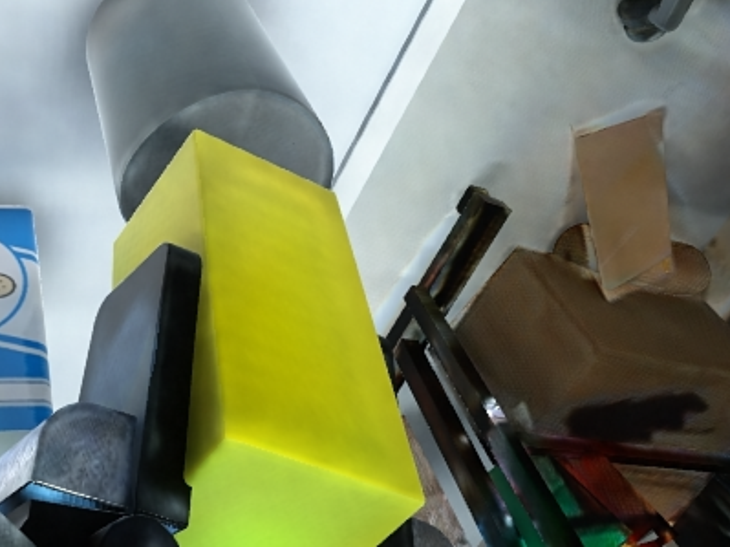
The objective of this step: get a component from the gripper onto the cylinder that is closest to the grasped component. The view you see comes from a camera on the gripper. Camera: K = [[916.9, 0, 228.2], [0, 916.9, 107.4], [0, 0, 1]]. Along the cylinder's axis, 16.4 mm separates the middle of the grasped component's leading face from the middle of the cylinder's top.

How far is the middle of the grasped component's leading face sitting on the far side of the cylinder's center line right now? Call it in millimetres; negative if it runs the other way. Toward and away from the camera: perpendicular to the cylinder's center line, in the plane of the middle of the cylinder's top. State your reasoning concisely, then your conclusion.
Leading end at x=223, y=217, cylinder at x=229, y=184
Gap along the axis ≈ 16.4 mm
Pushed straight on, it lands at x=203, y=165
Its miss has a component of 27.0 px closer to the camera
Scale that way ≈ 4.04 px/mm
Offset = 27.0 / 4.04 = 6.7 mm
So: -6.7
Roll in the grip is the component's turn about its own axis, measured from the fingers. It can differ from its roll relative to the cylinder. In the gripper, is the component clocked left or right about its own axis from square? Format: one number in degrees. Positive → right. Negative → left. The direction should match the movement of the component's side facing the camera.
-2
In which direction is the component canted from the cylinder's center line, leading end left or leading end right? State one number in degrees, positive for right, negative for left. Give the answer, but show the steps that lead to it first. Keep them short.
Leading end at x=223, y=217
50 mm back along its center line: x=254, y=461
If it were straight, that would be at x=310, y=447
The difference has a component of 57.7 px left
At about 7.53 px/mm, that's 57.7 / 7.53 = 7.7 mm
Its rear end leans asin(7.7 / 50) = 9° that way, so its leading end points right
So: 9
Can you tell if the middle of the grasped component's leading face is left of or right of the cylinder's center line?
Left
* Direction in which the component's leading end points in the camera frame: [-0.09, -0.55, 0.83]
